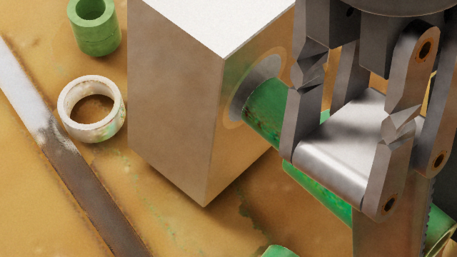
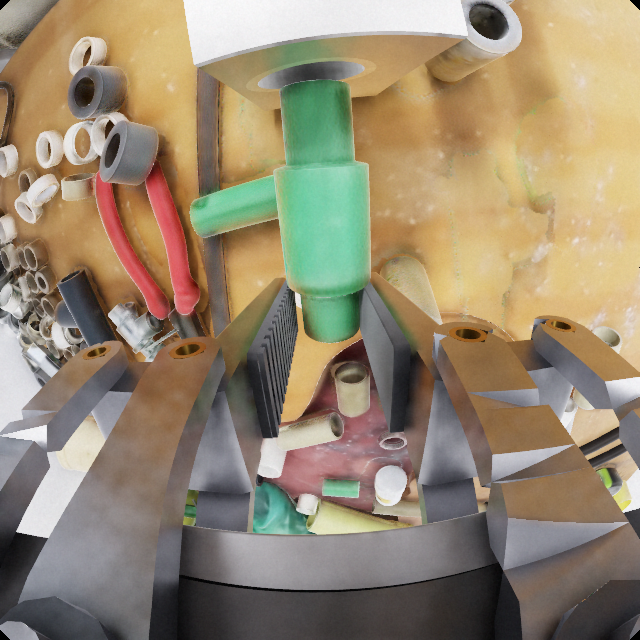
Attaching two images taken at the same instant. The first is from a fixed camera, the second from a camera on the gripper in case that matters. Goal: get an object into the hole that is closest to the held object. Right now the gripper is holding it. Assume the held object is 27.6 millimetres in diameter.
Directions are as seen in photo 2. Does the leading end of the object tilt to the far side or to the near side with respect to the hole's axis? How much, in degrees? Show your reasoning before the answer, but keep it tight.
If it were straight, the object would be seen about 79° from end-on
It's seen about 78° from end-on
Its tail end leans 79 - 78 = 1° to the near side, so its leading end points to the far side
Final answer: Far side, 1°

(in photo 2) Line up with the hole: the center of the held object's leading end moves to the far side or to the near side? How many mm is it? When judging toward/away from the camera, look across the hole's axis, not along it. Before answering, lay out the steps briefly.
Photo 2: leading end at (314, 86), hole at (311, 75)
Photo 1: leading end at (260, 99), hole at (255, 88)
Let g be the gap along the axis, d the offset away from photo 2's camera, and s the offset to the right in photo 2
s ≈ 0.4 mm
In photo 2 it looks 3.5 mm out along the axis: 0.97 g + 0.22 d = 3.5
In photo 1 it looks 2.1 mm across the axis (down is positive): 0.56 d - 0.83 s = 2.1
Solving: g = 2.6 mm, d = 4.3 mm
Final answer: Near side, 4.3 mm

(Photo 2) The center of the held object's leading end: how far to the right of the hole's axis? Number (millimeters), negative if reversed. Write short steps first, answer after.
Leading end at (314, 86), hole at (311, 75)
Gap along the axis ≈ 2.6 mm
Pushed straight in, it lands at (313, 78)
Its miss has a component of 1.3 px right
Scale that way ≈ 3.64 px/mm
Offset = 1.3 / 3.64 = 0.4 mm
Final answer: 0.4

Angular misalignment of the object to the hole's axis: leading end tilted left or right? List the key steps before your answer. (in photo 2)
Leading end at (314, 86)
50 mm back along its center line: (326, 247)
If it were straight, that would be at (340, 244)
The difference has a component of 13.8 px left
At about 3.15 px/mm, that's 13.8 / 3.15 = 4.4 mm
Its tail end leans asin(4.4 / 50) = 5° that way, so its leading end points right
Final answer: Right
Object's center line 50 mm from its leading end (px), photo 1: (365, 187)
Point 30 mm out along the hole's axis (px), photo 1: (321, 136)
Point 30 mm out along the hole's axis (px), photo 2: (328, 176)
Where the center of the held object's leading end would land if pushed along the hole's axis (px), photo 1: (254, 95)
